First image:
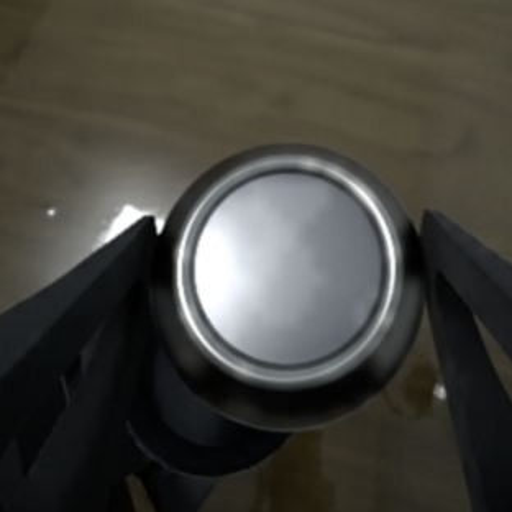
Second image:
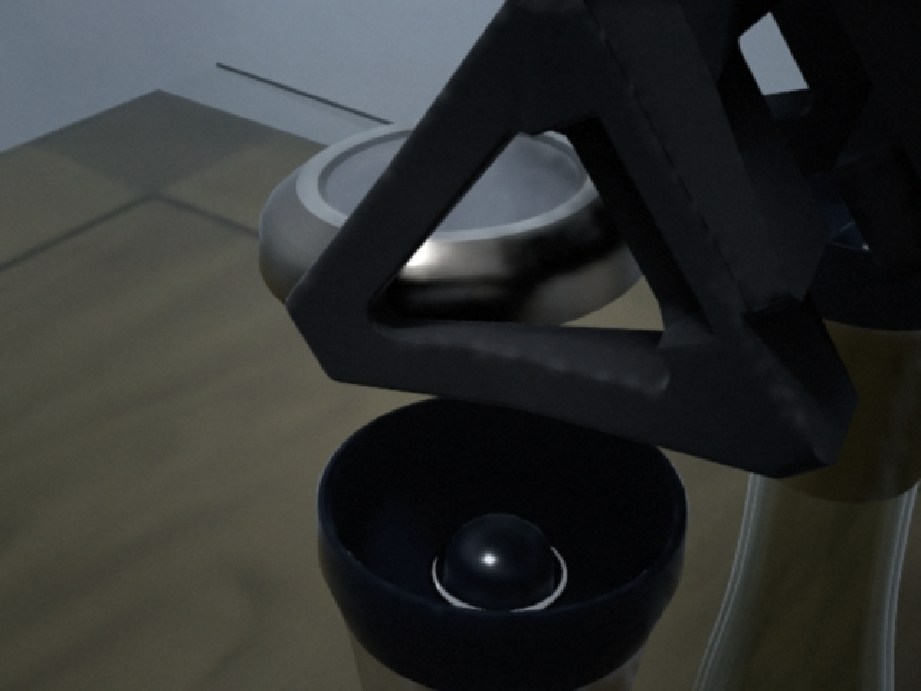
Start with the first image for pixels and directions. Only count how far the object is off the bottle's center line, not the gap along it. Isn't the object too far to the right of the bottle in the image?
Yes

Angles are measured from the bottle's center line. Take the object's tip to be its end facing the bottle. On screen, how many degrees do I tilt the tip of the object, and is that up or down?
4°, up

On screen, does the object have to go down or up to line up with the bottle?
Down

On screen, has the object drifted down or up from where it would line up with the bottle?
Up
